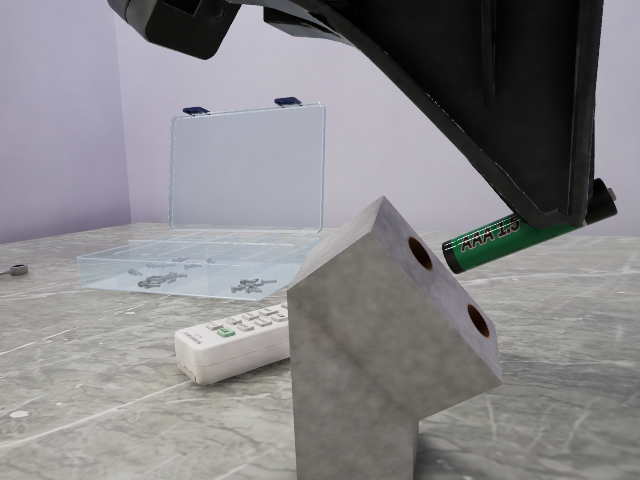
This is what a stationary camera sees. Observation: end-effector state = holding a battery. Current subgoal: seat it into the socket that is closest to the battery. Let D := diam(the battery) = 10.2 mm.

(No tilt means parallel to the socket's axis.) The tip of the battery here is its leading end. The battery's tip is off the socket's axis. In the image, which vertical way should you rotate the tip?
Down

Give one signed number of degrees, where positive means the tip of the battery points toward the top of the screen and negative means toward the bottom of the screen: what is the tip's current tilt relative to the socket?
10

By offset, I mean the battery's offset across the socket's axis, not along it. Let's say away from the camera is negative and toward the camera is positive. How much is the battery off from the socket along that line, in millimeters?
+4 mm

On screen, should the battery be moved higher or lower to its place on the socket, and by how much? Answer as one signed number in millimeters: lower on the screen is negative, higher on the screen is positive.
+6 mm
